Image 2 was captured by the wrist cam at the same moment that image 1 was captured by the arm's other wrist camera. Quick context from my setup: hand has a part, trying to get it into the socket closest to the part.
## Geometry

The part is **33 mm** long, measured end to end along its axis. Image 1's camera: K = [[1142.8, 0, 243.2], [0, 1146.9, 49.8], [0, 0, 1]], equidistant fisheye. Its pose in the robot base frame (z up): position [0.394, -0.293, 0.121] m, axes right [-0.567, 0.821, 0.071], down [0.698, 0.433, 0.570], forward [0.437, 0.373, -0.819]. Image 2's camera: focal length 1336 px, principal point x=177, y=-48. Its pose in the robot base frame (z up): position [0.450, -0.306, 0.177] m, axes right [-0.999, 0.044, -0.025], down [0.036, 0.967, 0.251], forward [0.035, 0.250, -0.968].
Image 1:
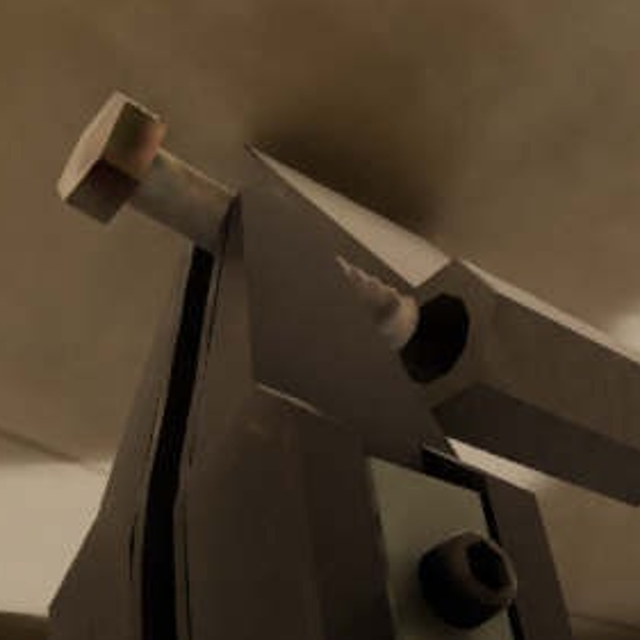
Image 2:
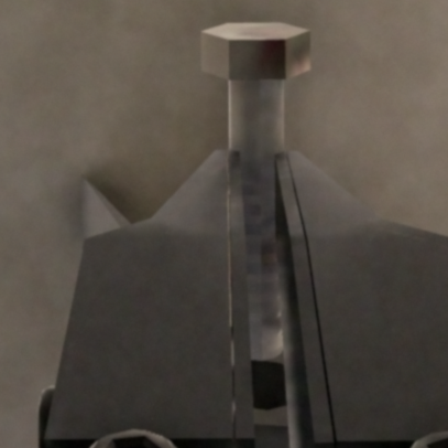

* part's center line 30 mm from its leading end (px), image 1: x=125, y=166
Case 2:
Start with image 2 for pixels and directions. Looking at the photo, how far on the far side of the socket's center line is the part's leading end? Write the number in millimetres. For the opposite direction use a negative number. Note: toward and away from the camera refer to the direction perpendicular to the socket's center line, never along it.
-0.2
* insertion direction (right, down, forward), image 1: [0.80, 0.46, 0.39]
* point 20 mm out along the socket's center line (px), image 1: x=265, y=259
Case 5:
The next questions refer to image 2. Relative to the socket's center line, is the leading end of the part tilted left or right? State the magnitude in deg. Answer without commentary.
right, 1.1 degrees
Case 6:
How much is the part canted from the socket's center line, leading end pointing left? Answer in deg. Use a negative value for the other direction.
-1.1
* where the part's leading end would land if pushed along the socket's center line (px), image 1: x=432, y=341
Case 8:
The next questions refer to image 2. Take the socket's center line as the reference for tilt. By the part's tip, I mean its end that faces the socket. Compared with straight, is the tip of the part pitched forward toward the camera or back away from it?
The tip is pitched forward toward the camera.
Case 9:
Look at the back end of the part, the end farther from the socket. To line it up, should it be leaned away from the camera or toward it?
Toward it
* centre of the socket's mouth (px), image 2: x=260, y=384
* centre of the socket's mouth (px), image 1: x=434, y=338
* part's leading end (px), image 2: x=258, y=350
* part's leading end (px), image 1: x=401, y=327
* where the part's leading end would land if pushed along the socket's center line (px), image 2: x=257, y=385
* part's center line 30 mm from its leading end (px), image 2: x=255, y=64
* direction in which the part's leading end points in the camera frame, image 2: [0.01, 0.99, 0.11]
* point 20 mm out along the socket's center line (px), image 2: x=262, y=207
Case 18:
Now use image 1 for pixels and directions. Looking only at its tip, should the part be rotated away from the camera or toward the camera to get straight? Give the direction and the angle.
Away from the camera, 6.8°
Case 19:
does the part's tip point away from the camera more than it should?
no
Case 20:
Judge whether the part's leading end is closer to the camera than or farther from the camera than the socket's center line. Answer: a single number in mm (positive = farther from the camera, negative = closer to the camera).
0.0
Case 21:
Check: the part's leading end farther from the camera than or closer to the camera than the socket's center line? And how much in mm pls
0.0 mm
